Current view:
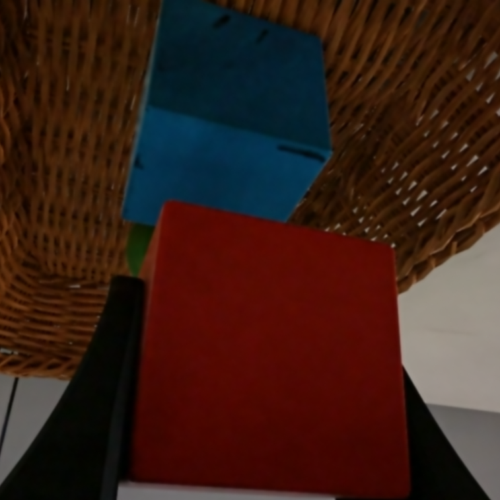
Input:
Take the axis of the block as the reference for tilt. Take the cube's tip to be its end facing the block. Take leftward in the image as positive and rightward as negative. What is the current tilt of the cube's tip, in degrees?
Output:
-2.2°

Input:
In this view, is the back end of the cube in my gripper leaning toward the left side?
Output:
Yes

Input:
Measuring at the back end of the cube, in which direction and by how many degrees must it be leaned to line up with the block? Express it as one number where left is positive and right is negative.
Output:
-2.2°

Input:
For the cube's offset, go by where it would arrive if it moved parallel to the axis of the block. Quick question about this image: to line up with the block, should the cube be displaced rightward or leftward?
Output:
It should be displaced leftward.

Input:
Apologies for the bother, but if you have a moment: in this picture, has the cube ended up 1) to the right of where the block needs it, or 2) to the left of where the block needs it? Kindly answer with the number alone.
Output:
1

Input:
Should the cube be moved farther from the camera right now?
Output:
Yes

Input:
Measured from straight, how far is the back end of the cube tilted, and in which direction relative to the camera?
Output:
6.8°, away from the camera

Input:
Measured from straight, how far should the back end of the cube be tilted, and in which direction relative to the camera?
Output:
6.8°, toward the camera
